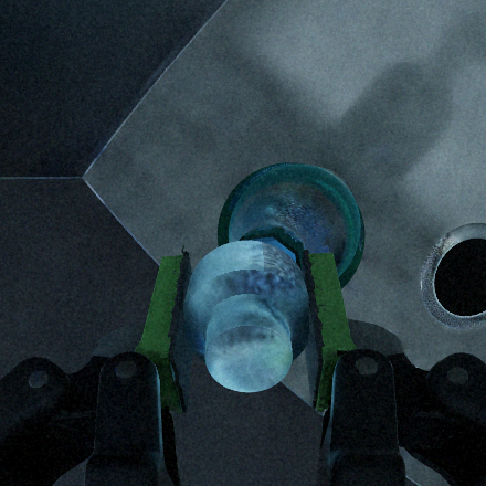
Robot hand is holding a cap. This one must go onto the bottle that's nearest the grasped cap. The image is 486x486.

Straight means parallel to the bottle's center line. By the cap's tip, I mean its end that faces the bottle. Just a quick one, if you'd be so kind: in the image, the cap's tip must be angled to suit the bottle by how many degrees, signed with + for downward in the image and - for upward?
+8°
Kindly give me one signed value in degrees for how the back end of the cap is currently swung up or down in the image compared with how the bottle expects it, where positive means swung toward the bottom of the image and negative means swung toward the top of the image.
+8°
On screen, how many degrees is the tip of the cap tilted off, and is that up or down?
8°, up
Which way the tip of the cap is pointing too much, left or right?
It points too much to the left.
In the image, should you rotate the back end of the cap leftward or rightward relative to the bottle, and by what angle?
Leftward, 14°
